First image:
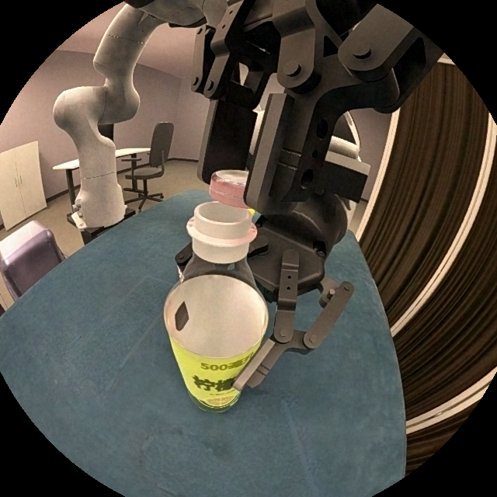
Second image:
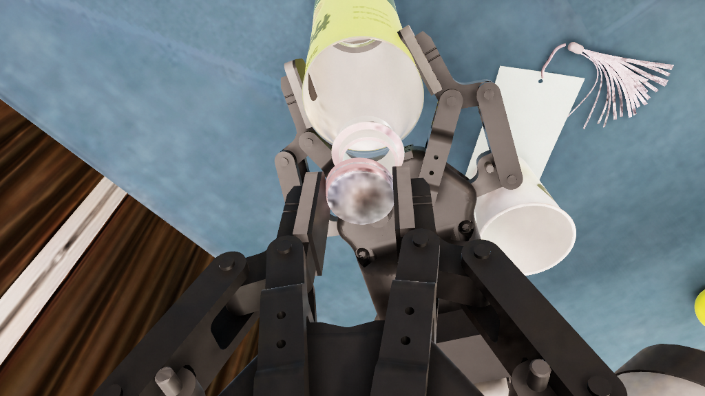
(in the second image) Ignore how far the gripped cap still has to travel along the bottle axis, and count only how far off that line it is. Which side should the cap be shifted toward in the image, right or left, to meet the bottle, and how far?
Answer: Right, 3.1 mm

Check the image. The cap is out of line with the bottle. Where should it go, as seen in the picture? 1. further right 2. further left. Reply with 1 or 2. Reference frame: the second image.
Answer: 1

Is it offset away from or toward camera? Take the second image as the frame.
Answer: Away

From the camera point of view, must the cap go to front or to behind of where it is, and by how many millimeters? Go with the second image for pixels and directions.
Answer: To front, 6.8 mm
